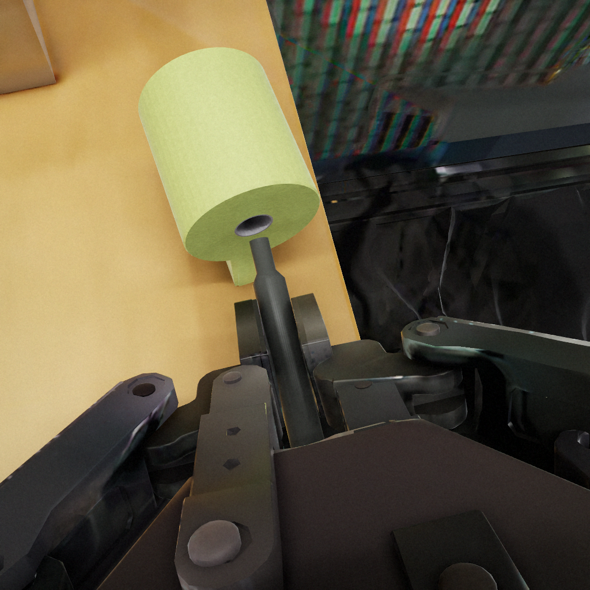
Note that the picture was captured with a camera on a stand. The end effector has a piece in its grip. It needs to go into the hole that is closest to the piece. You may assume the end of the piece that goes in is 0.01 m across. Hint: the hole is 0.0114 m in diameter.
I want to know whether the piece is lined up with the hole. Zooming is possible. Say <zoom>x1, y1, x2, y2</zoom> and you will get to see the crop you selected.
<zoom>170, 190, 330, 350</zoom>
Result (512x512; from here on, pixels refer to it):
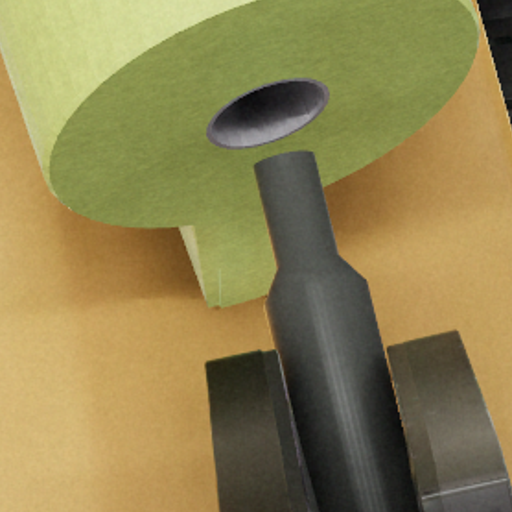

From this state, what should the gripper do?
Tilt the piece's rear end 8° to the right and 11° nearer to the camera, pivoting on its leading end. Shift the piece 0.6 mm further from the camera. Then slide it straight in.

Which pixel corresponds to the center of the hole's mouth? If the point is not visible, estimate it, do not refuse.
(268, 114)

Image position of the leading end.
(283, 160)

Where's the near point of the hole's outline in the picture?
(258, 89)

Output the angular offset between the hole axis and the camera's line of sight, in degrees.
64°

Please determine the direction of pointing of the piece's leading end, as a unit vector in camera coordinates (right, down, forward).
[-0.24, -0.96, 0.12]

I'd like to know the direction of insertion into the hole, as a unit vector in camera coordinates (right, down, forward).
[-0.35, -0.88, 0.30]

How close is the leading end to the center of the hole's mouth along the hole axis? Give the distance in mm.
5.3 mm

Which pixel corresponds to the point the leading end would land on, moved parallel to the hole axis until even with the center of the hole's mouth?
(264, 112)

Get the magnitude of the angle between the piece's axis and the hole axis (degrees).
13°
